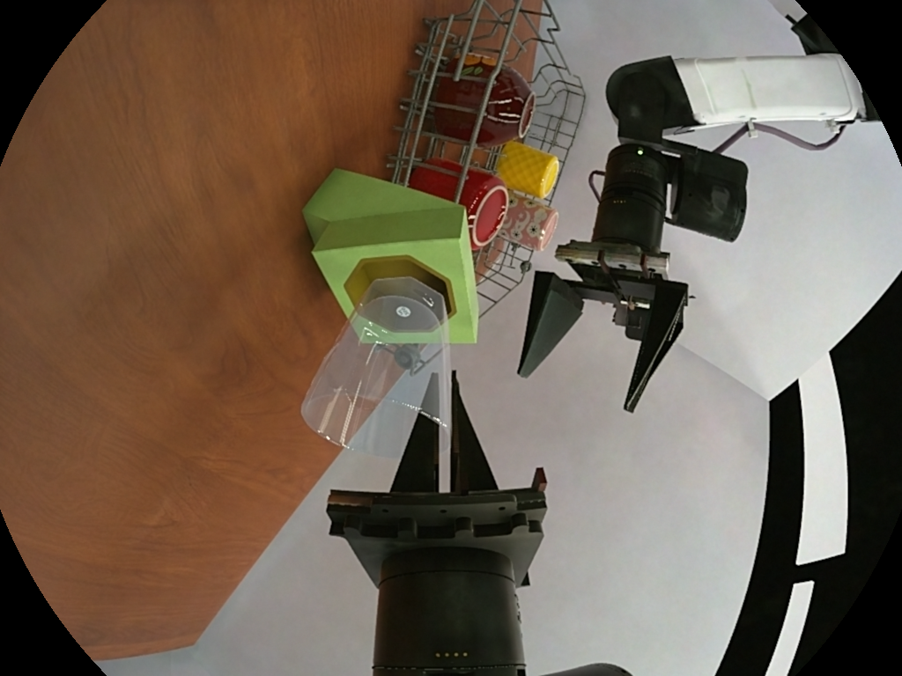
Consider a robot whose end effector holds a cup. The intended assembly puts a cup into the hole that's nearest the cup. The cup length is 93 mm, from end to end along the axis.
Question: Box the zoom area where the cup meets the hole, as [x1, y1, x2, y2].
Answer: [250, 220, 560, 530]
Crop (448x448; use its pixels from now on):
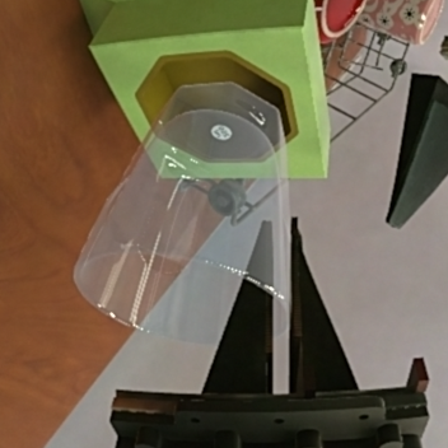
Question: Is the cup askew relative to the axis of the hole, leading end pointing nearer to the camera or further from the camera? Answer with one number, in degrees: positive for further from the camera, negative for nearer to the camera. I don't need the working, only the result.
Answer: 4
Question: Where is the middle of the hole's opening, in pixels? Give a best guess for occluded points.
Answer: (216, 113)
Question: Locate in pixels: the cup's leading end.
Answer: (222, 129)
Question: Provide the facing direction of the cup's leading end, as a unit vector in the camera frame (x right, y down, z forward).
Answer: [0.08, -0.76, 0.64]
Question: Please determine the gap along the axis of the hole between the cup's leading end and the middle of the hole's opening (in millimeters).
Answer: 9.2
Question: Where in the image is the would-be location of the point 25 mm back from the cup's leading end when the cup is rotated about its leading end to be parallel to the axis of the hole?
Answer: (211, 171)
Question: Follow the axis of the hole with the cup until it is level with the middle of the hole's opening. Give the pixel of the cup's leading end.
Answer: (225, 115)
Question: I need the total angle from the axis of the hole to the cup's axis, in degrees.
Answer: 4
